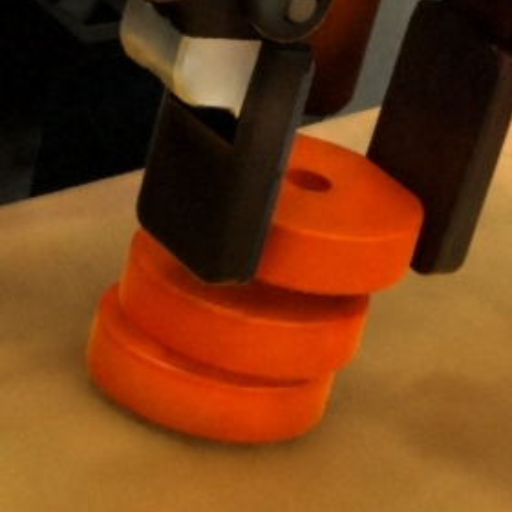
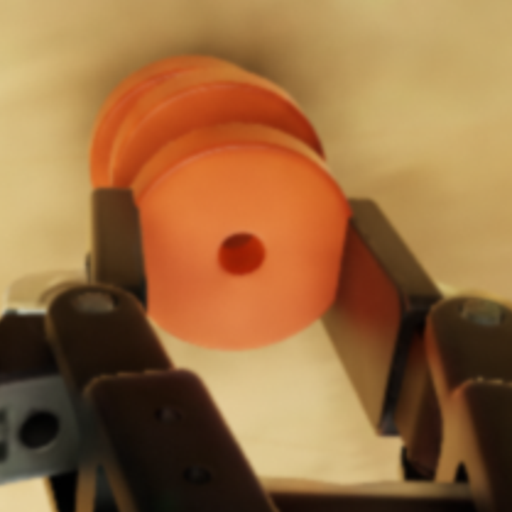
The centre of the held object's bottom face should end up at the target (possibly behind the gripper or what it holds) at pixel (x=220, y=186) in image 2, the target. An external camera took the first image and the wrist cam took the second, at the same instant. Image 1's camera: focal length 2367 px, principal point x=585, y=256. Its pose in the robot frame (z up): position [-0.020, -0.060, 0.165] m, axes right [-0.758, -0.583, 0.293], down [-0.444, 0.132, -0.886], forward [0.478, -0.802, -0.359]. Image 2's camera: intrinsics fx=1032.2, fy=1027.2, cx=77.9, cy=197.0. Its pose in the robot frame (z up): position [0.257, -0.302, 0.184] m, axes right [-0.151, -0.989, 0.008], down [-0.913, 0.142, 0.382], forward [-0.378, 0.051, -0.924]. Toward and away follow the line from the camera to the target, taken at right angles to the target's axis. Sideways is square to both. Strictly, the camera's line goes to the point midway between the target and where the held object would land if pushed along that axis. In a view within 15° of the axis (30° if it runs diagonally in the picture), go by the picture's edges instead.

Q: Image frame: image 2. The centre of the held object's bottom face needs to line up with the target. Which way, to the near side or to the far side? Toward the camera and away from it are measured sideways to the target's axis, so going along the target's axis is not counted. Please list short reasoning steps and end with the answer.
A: Image 2: leading end at x=230, y=225, target at x=220, y=186
Image 1: leading end at x=287, y=239, target at x=253, y=264
Let g be the gap along the axis, d the offset away from image 2's camera, and s the offset to the right in image 2
s ≈ -0.5 mm
In image 2 it looks 6.7 mm out along the axis: 0.4 g + 0.92 d = 6.7
In image 1 it looks 4.9 mm out along the axis: 0.92 g - 0.18 d + 0.36 s = 4.9
Solving: g = 6.4 mm, d = 4.5 mm
=> Near side
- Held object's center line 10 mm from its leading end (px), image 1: x=304, y=179
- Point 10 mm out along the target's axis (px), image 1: x=270, y=205
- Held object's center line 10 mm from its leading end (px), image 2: x=239, y=252
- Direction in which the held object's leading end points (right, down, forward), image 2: [0.00, -0.39, 0.92]
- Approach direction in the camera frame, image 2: [-0.01, -0.38, 0.92]
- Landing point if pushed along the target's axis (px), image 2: x=225, y=210
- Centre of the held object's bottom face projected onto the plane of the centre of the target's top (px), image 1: x=276, y=277
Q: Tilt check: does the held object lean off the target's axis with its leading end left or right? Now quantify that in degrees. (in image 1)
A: 0°
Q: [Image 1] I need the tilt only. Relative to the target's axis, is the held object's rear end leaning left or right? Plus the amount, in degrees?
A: 0°
